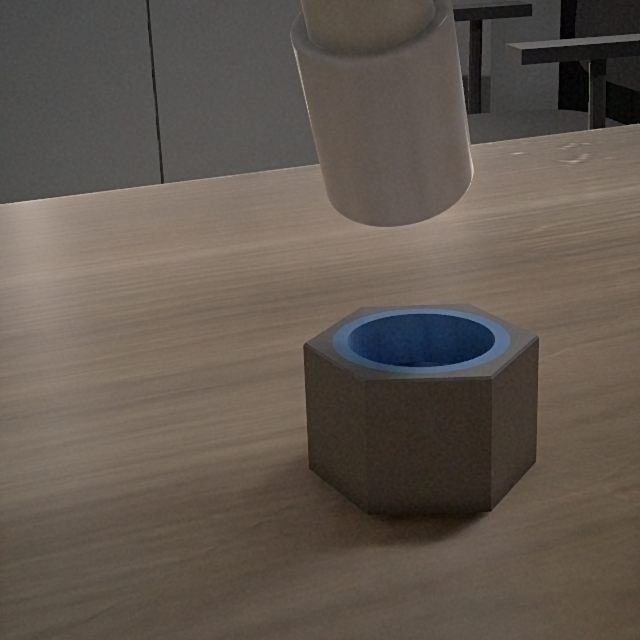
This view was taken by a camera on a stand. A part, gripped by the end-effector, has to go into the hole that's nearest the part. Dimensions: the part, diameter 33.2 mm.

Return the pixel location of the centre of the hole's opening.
(420, 338)
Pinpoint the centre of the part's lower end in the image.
(400, 183)
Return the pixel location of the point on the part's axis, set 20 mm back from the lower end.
(386, 108)
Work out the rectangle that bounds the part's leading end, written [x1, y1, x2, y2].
[327, 139, 473, 230]
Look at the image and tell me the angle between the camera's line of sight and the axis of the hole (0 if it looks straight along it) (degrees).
69
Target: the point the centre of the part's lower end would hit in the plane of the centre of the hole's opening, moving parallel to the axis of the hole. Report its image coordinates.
(402, 333)
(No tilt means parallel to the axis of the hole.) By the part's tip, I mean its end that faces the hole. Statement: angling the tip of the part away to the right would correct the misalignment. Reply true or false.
false
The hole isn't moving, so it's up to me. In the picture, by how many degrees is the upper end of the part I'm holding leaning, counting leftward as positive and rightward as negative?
7°
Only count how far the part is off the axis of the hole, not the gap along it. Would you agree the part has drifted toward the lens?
No
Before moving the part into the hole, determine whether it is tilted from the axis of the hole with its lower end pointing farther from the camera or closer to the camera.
Farther
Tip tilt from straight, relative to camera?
23° away from the camera.
